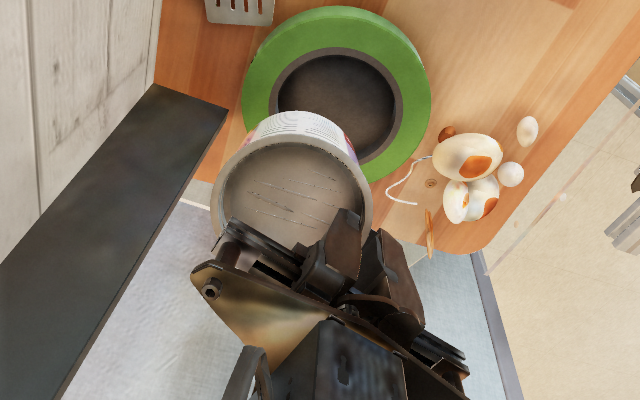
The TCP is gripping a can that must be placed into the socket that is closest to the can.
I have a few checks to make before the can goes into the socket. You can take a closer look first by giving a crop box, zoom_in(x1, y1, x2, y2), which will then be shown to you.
zoom_in(80, 0, 470, 390)
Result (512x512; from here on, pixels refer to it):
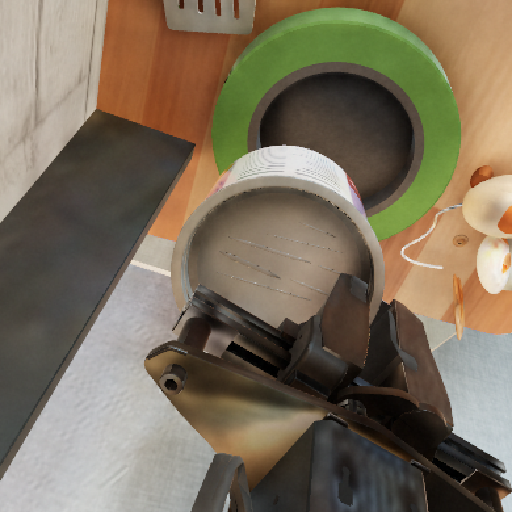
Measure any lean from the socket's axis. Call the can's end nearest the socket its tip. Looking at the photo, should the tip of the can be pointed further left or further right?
It should be pointed further right.
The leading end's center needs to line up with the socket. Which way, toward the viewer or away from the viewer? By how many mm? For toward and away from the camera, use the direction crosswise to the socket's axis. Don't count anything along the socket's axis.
17.3 mm toward
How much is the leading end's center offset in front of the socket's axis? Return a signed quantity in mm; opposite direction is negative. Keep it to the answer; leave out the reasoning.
-17.3
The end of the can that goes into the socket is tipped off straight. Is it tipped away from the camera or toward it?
away
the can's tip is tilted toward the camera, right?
no
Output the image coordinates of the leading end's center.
(285, 225)
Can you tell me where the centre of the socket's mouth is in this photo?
(335, 149)
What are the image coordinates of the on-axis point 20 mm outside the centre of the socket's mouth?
(334, 173)
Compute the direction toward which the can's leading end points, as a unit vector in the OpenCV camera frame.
[-0.01, -0.37, 0.93]
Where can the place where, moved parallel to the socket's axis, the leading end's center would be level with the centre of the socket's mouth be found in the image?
(291, 182)
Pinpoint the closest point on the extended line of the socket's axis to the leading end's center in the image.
(333, 192)
